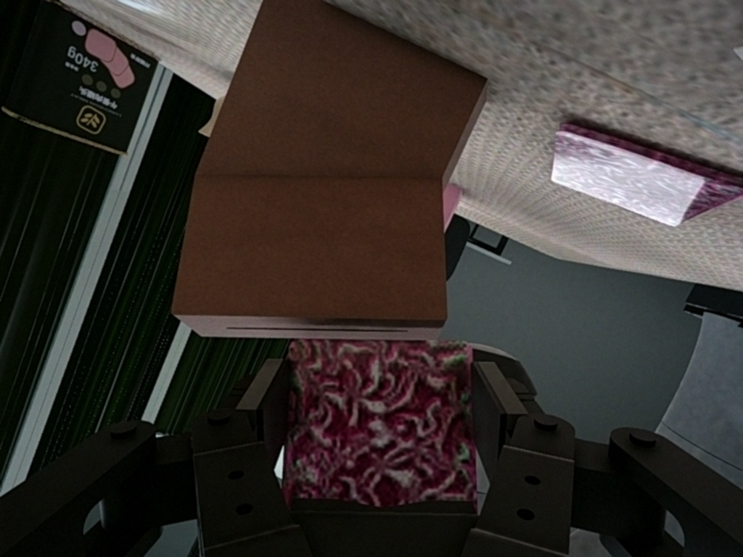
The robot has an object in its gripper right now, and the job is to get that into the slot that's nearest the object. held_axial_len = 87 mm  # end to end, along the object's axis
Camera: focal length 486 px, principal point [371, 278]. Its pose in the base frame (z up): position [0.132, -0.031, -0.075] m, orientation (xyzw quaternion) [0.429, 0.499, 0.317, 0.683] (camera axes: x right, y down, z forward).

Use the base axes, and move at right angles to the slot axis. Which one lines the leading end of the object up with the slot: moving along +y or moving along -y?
-y
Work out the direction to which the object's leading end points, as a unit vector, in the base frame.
[0.23, -0.47, -0.85]
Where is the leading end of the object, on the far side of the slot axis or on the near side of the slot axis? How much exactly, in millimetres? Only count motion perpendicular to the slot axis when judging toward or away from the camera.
near side, 3.2 mm
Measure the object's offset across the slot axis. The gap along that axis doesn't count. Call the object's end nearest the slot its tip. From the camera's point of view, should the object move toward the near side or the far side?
Toward the far side.
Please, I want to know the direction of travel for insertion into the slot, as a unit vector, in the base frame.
[0.35, -0.48, -0.80]
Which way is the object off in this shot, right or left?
It's off to the right.
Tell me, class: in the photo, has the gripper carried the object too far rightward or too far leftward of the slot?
It has carried it too far rightward.
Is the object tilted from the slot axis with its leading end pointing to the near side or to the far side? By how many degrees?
near side, 7 degrees
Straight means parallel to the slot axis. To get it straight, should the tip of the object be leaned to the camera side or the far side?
Lean it 7° to the far side.
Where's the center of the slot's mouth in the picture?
[316, 329]
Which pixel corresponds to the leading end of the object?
[380, 339]
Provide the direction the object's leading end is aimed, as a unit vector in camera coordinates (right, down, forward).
[0.02, -0.97, 0.24]
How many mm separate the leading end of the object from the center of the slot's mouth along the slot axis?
3.4 mm
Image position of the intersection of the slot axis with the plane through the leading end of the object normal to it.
[316, 340]
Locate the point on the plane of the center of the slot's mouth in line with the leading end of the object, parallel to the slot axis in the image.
[380, 329]
